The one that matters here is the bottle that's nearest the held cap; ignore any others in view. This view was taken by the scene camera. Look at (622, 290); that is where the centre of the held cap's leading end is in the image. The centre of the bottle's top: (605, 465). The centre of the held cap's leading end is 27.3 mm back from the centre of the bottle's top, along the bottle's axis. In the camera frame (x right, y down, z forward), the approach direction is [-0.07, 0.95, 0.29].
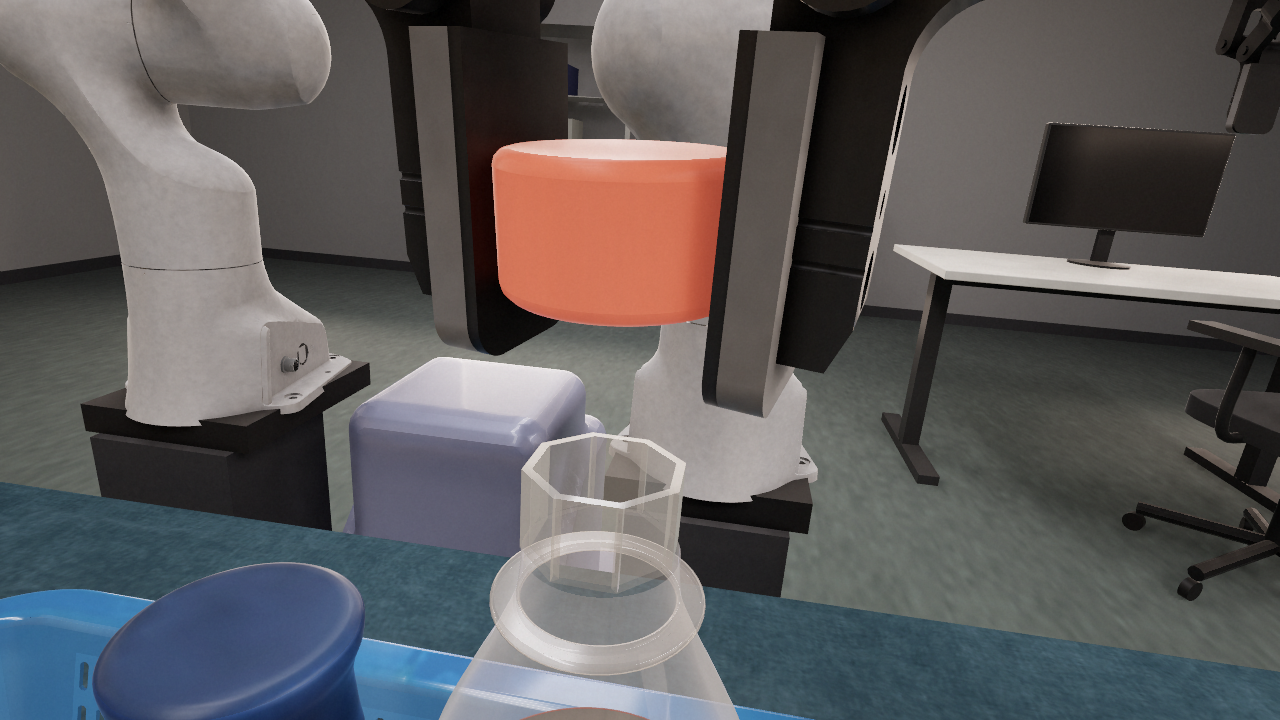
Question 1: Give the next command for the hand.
Tilt the held cap's rear end 3° right and 5° away from the camera, pivoting on its bottom. Move the held cap 7 mm away from the camera. Then guide it straight on.
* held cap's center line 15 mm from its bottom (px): (624, 162)
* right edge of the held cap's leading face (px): (741, 292)
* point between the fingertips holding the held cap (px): (624, 307)
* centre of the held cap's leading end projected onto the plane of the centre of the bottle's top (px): (609, 490)
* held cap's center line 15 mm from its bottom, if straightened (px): (630, 162)
